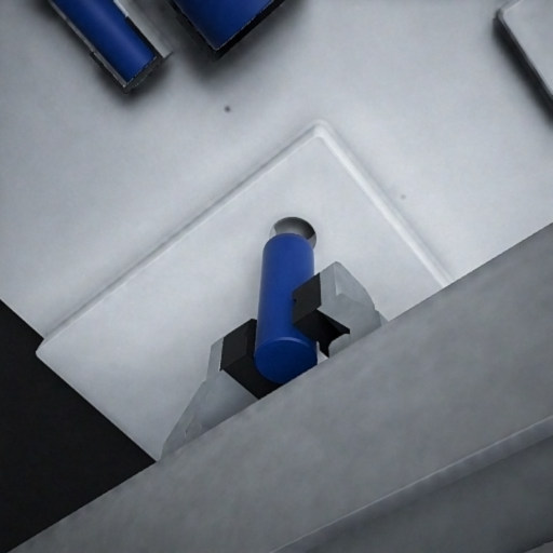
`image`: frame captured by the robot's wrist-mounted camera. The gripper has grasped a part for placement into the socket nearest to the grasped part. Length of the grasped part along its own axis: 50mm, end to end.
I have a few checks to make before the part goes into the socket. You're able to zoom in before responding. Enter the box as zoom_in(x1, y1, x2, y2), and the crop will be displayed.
zoom_in(170, 70, 470, 370)
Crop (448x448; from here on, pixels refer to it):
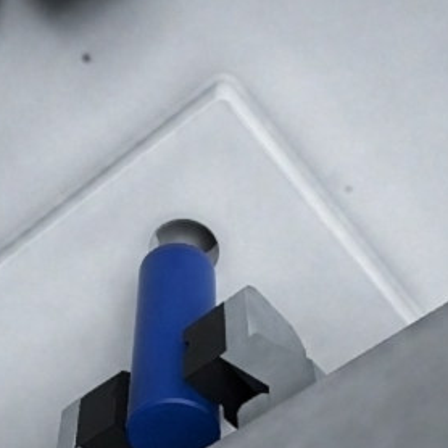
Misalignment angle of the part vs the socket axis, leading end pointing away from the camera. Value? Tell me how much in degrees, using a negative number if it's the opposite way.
-6
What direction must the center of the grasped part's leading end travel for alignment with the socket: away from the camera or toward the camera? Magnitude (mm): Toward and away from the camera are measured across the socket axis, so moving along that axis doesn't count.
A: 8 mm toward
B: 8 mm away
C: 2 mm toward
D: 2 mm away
B
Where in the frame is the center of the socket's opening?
(183, 251)
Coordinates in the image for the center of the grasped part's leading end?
(177, 274)
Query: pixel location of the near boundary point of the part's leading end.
(183, 241)
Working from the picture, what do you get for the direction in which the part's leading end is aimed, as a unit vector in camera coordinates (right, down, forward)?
[0.03, -0.59, 0.81]
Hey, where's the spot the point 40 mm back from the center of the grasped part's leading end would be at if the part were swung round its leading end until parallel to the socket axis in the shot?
(158, 376)
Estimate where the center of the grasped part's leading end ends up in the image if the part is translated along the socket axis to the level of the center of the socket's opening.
(186, 221)
